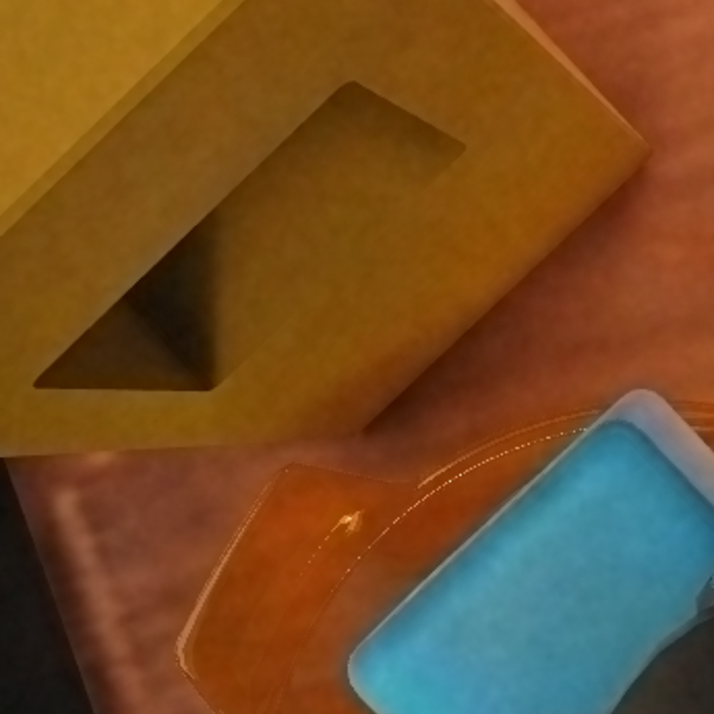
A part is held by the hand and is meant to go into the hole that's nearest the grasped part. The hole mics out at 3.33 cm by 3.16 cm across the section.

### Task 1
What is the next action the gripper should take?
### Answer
Swing the part's back end 8° towards the camera, pivoting on its leading end. Move the part 9.4 mm towards the camera. Then push it straight in.

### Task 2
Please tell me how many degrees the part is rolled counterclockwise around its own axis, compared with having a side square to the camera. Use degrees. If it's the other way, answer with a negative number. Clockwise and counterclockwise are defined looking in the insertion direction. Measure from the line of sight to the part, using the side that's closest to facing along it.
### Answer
13

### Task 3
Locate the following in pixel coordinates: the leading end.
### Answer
(502, 510)

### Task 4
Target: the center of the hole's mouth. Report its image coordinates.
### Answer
(272, 254)

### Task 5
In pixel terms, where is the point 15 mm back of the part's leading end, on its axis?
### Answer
(619, 632)

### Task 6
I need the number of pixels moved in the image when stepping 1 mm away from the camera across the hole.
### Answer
4.0

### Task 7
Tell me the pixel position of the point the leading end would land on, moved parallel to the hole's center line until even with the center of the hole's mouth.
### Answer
(295, 280)
